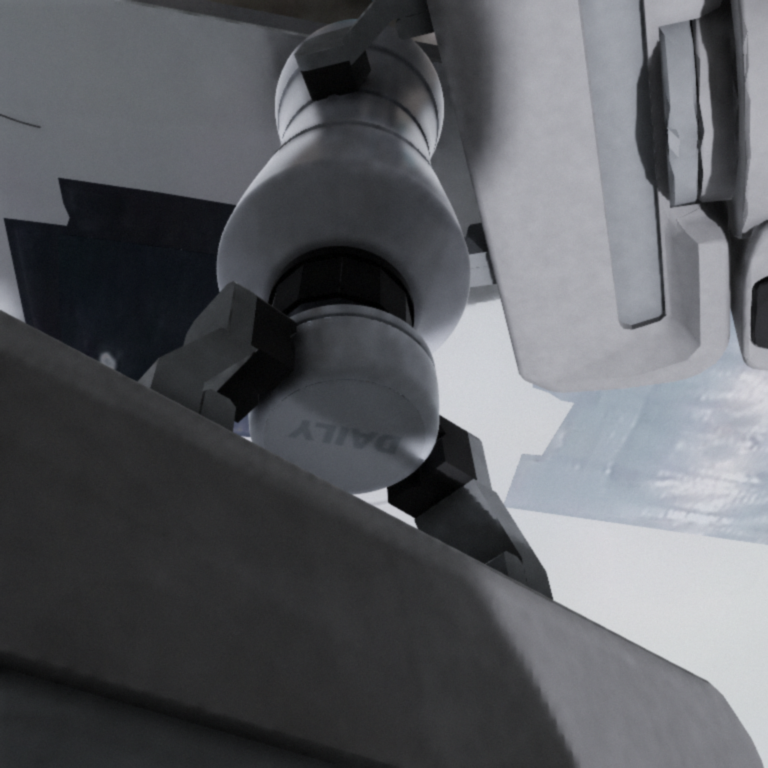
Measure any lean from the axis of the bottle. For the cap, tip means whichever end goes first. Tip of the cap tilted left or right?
Left

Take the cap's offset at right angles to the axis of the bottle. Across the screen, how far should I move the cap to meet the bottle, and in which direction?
1.8 mm to the left

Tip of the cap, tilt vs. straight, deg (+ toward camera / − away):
2°

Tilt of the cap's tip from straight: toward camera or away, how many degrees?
Toward, 2°
